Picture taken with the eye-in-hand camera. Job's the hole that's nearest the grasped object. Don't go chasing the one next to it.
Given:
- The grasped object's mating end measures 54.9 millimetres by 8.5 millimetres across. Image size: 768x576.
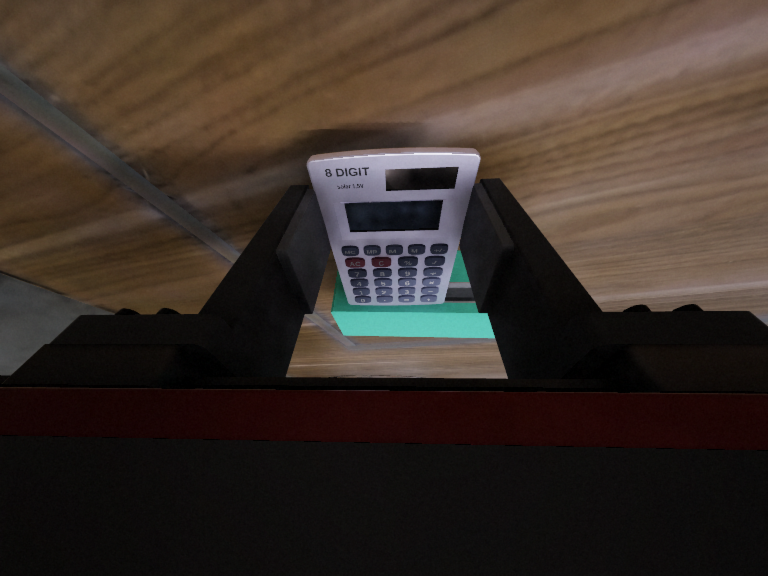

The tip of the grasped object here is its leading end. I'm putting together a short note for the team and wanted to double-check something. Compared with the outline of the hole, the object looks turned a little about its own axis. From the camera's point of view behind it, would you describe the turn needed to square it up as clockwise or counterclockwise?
Clockwise
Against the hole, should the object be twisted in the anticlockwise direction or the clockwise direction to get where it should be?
clockwise
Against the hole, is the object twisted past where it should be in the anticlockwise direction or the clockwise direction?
anticlockwise
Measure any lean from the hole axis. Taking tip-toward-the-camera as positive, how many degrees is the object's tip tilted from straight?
5 degrees
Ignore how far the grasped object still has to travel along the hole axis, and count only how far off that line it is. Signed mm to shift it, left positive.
-25.2 mm
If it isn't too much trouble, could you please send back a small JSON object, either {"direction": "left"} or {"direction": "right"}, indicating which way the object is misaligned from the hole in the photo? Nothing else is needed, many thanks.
{"direction": "left"}
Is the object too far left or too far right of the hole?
left
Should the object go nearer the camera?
No
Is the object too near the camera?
Yes
